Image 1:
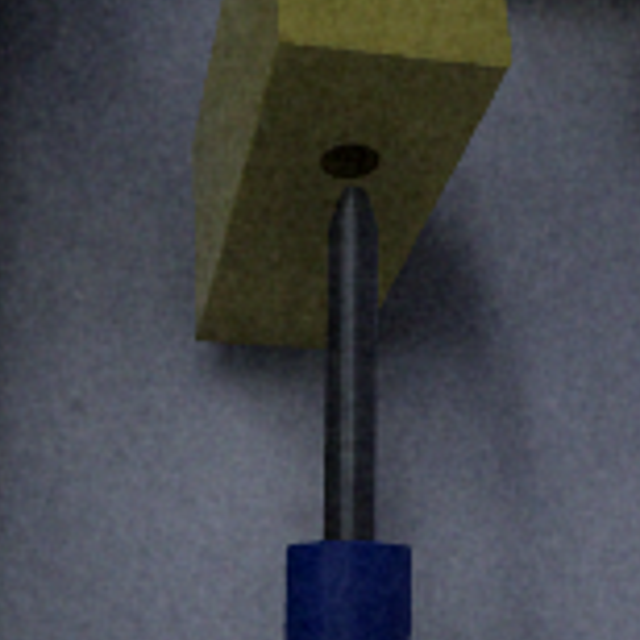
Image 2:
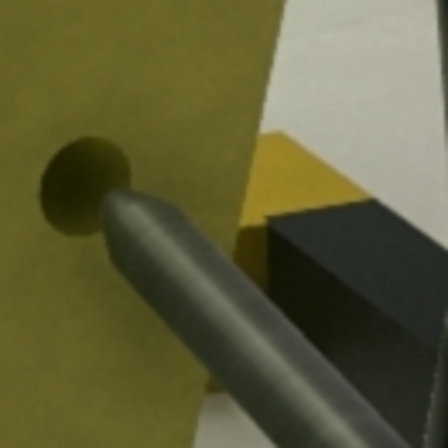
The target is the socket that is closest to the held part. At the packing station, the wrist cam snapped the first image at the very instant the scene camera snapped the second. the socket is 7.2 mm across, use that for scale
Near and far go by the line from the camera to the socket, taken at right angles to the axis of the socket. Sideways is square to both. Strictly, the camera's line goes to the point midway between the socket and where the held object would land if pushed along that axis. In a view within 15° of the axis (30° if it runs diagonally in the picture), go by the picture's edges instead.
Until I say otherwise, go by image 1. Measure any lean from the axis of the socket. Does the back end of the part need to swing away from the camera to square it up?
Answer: No
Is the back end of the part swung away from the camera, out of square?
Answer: Yes
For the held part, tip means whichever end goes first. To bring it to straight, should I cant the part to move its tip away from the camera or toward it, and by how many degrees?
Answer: Tip away from the camera, 10°
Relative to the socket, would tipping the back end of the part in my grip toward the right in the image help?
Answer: Yes
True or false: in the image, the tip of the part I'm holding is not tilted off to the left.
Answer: True
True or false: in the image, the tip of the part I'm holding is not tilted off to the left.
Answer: True
